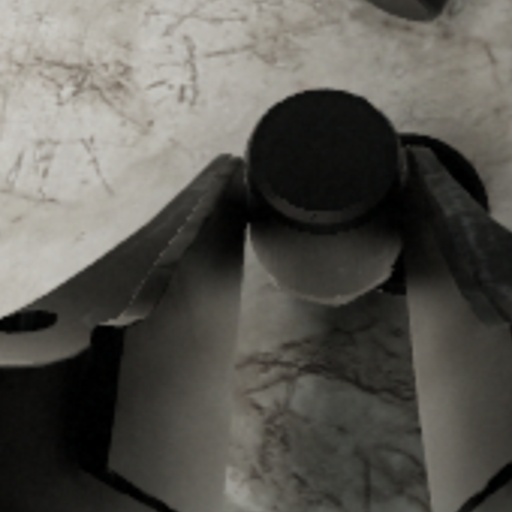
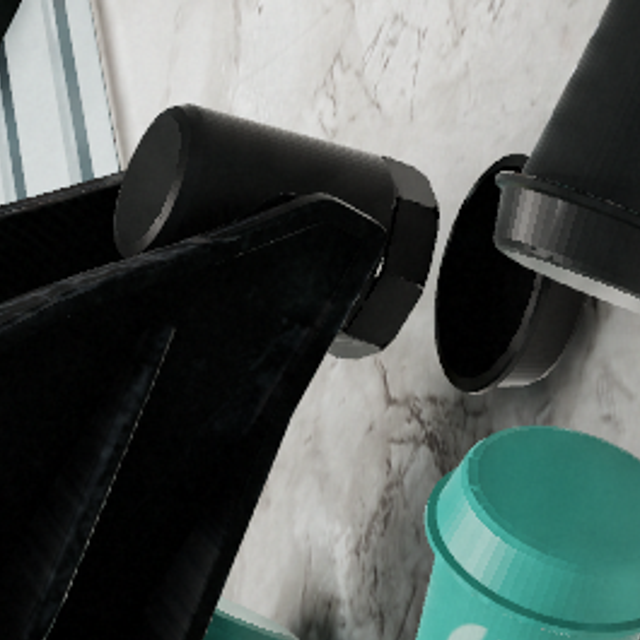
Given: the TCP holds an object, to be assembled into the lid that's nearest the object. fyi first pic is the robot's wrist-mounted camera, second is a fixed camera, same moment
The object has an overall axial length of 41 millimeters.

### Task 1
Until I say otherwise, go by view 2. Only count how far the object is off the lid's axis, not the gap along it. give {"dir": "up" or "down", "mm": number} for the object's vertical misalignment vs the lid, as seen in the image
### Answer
{"dir": "down", "mm": 2.7}

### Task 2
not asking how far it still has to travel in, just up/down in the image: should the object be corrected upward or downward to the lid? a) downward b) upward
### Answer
b

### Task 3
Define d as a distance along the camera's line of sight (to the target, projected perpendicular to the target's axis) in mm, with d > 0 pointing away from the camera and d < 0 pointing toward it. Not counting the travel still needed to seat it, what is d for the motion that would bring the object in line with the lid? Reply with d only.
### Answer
-18.3

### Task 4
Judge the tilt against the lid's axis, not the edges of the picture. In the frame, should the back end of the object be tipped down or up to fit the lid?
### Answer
down

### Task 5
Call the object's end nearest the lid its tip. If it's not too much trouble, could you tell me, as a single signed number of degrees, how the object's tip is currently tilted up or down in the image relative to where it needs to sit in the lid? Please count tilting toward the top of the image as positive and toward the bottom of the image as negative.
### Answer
-5.7°

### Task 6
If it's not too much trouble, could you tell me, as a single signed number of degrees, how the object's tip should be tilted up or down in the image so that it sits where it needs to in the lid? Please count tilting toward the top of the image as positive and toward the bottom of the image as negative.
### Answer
+5.7°
